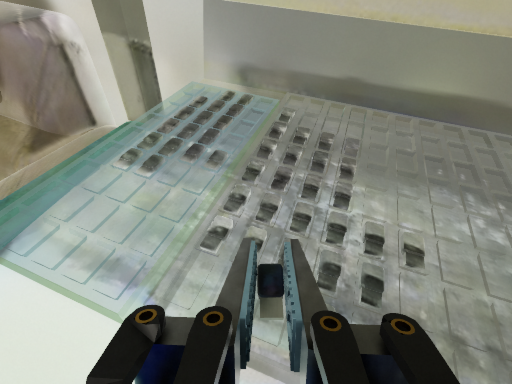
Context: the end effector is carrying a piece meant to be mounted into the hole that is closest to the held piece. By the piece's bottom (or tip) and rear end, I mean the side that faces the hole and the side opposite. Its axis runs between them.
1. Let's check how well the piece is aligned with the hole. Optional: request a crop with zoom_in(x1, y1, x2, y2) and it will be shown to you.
zoom_in(180, 244, 320, 384)
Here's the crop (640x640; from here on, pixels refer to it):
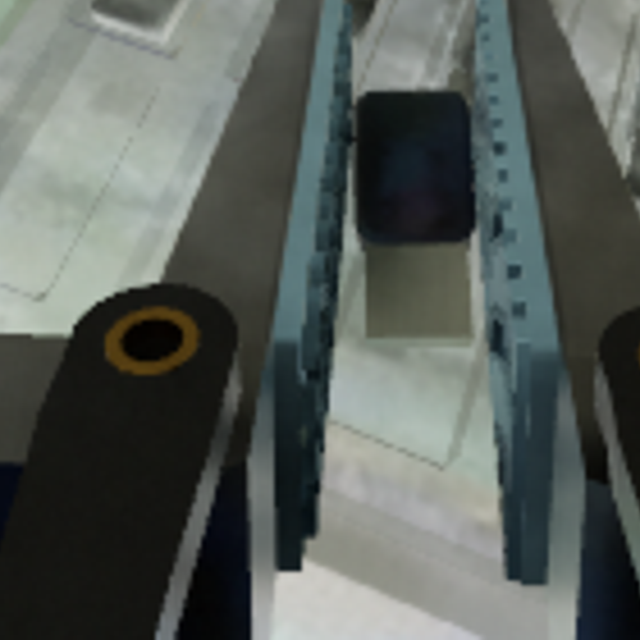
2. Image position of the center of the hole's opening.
[419, 302]
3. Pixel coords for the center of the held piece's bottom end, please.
[414, 222]
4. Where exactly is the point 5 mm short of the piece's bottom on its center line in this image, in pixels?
[414, 208]
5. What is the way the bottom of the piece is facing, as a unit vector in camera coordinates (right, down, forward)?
[0.04, 0.64, 0.77]
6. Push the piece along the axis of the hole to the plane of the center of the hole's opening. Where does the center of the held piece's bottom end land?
[405, 272]
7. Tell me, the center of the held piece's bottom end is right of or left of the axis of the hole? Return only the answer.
Left
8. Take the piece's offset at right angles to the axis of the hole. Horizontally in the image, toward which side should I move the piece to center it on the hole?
The right.
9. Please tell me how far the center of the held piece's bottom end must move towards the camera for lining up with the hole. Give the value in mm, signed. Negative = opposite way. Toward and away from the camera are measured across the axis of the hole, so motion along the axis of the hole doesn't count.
3.4
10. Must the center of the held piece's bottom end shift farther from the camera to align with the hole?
No
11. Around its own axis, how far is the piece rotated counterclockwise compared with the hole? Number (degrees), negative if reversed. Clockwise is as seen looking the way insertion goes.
20
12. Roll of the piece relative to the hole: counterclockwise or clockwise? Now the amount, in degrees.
20° counterclockwise
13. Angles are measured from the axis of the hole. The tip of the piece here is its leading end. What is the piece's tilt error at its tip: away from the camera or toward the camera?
The tip is off by 7° away from the camera.
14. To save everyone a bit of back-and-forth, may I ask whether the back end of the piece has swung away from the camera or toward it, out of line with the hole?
Toward
